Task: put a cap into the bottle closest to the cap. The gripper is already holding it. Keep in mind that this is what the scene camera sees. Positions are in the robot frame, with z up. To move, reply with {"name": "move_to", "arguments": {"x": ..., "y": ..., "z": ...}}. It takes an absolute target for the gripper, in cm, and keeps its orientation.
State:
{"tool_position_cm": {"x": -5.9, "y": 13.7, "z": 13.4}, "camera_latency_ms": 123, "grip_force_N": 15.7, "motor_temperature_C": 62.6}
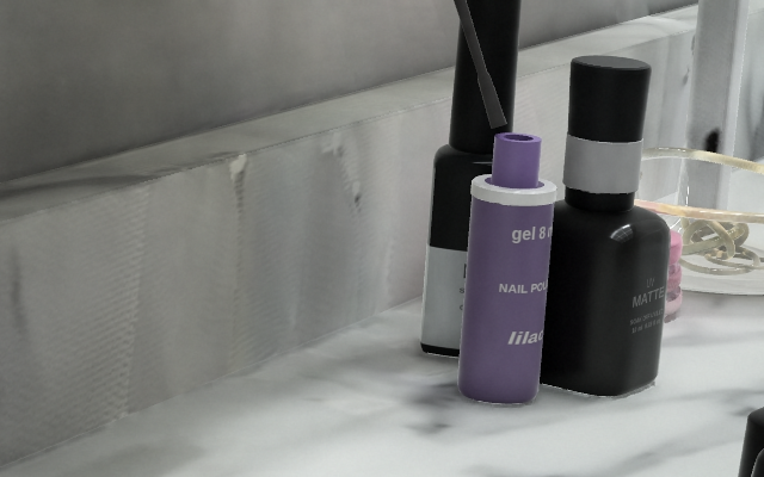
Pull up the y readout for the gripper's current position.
13.7
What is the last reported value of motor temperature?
62.6 C
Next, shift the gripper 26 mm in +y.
{"name": "move_to", "arguments": {"x": -5.9, "y": 16.3, "z": 13.4}}
